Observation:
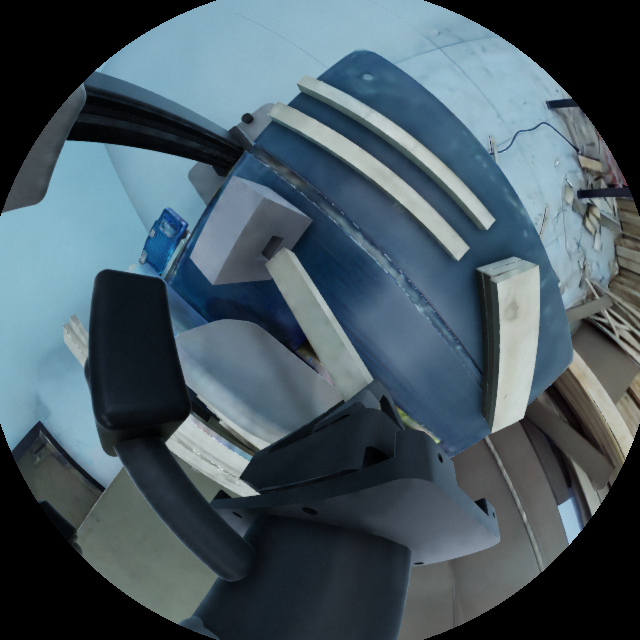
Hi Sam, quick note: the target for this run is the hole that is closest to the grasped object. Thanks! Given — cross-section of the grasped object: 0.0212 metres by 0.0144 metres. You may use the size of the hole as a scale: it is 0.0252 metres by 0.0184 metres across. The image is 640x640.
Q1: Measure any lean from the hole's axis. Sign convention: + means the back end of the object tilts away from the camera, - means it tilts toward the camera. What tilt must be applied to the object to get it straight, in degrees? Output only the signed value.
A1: +14

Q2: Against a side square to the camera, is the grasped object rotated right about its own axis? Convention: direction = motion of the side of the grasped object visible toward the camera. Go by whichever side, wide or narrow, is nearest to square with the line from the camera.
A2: no
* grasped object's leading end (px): (279, 258)
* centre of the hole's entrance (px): (270, 248)
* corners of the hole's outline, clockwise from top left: (272, 235), (284, 238), (268, 260), (256, 260)
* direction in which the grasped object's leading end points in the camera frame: [-0.49, -0.80, 0.35]
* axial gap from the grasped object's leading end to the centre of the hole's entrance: 15 mm
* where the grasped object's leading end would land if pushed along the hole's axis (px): (267, 247)
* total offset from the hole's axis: 5 mm
